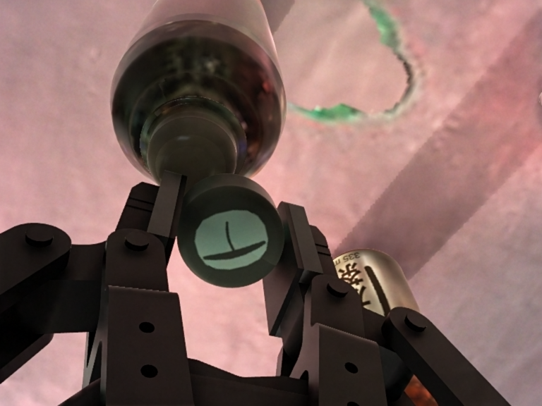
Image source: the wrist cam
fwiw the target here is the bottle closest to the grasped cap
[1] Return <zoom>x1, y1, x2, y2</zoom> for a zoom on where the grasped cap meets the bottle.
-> <zoom>110, 90, 340, 320</zoom>
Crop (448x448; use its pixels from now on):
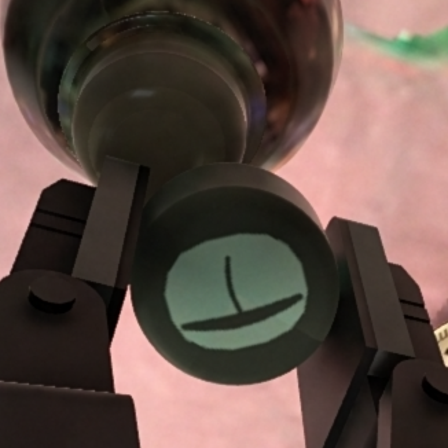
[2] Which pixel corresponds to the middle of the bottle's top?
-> [156, 151]
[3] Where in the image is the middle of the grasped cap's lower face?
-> [229, 254]
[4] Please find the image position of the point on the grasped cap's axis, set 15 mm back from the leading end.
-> [235, 292]
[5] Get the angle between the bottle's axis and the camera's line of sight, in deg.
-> 25.1°
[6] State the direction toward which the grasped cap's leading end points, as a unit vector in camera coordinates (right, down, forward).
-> [-0.13, -0.31, 0.94]
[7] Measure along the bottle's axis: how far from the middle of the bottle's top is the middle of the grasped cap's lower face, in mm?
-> 6.1 mm
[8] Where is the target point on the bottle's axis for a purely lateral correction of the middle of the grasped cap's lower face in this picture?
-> [153, 169]
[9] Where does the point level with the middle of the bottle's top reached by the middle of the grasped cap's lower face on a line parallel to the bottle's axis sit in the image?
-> [230, 234]
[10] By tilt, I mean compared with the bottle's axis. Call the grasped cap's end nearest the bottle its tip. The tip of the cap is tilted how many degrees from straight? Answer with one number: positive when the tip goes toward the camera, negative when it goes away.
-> -10.9°
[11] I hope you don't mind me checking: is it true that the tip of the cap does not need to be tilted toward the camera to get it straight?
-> No
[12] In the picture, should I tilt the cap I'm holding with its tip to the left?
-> No
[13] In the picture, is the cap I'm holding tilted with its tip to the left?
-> Yes
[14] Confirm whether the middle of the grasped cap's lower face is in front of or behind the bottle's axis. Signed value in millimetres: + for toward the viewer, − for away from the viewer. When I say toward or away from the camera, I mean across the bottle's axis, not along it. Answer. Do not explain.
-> -12.6
